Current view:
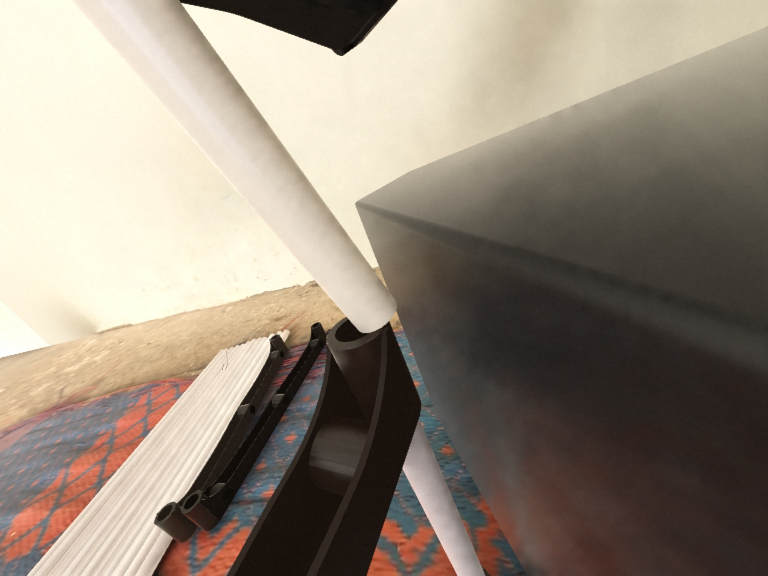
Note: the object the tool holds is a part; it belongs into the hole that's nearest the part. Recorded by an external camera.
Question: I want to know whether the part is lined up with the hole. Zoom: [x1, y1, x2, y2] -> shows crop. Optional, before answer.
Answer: [230, 110, 490, 370]
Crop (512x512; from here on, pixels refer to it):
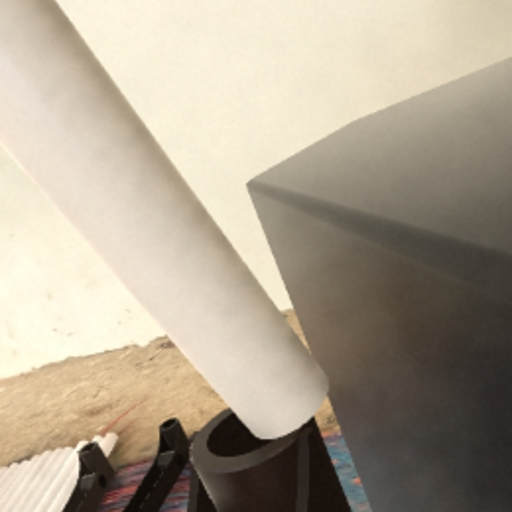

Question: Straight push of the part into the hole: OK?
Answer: Not yet. Tilt the part's back end 13° to the right and 2° away from the viewer, pivoting on its leading end. Move the part 6.8 mm to the left and 3.3 mm away from the viewer. Then slide it straight in.
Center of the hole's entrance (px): (249, 428)
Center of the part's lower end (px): (288, 402)
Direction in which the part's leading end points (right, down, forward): [0.52, 0.72, 0.46]
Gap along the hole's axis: 2.9 mm
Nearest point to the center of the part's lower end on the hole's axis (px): (241, 412)
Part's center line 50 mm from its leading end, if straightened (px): (125, 19)
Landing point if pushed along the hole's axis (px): (295, 419)
